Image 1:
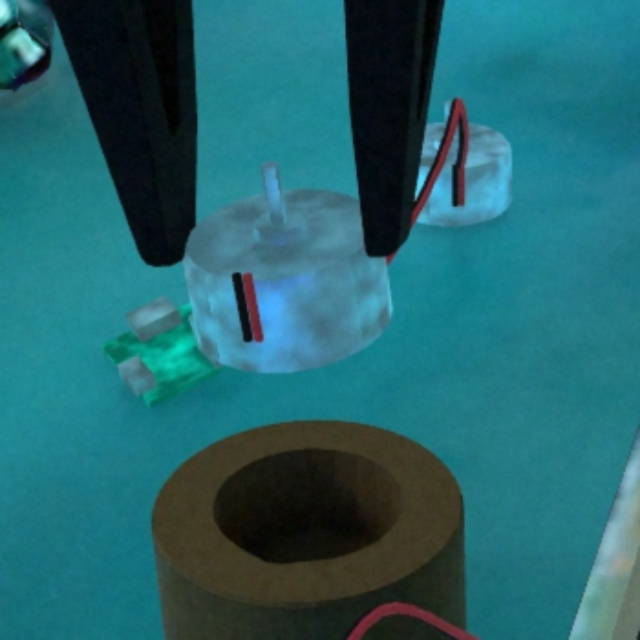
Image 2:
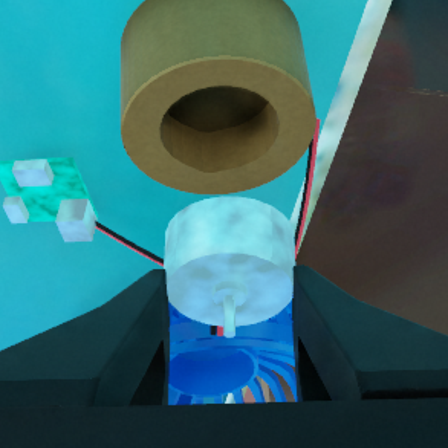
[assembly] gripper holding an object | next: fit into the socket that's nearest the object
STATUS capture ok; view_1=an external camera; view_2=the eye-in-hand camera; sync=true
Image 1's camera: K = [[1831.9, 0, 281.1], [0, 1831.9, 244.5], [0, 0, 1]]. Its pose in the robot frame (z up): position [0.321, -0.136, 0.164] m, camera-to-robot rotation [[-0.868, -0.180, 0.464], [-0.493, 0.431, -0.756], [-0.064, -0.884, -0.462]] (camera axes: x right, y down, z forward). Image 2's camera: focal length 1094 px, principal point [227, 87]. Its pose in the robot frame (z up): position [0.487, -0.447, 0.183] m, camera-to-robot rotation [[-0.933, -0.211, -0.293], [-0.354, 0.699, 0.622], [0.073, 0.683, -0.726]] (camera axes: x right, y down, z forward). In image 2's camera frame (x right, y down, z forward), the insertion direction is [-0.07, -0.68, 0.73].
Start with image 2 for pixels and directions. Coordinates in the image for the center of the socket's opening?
[219, 131]
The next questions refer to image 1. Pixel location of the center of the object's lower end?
[294, 319]
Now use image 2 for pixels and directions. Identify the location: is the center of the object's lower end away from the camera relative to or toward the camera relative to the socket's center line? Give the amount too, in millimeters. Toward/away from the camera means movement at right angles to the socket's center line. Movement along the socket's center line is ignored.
0 mm
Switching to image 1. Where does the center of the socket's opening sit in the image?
[306, 504]
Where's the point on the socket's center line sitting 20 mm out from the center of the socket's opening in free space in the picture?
[297, 371]
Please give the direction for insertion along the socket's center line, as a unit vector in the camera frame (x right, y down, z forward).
[0.06, 0.88, 0.46]
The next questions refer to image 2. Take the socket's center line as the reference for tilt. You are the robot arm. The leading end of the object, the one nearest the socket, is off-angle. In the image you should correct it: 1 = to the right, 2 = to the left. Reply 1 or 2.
2
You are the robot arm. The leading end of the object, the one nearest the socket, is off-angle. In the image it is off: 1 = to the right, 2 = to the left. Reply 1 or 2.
1
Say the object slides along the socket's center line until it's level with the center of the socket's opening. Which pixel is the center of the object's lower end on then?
[219, 132]
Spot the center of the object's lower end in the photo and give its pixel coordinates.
[229, 237]
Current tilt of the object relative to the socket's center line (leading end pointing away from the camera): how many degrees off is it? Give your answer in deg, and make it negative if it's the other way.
-1
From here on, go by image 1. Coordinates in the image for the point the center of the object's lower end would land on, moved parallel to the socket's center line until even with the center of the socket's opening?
[307, 505]
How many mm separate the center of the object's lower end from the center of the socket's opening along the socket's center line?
28 mm
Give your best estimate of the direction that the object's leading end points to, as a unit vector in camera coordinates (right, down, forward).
[0.14, 0.87, 0.47]
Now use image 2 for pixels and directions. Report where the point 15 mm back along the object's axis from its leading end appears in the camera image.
[229, 305]
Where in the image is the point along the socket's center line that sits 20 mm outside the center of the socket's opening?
[226, 205]
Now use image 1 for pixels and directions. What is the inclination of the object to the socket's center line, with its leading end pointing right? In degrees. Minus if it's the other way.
+4
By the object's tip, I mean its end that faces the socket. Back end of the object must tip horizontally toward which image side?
Right
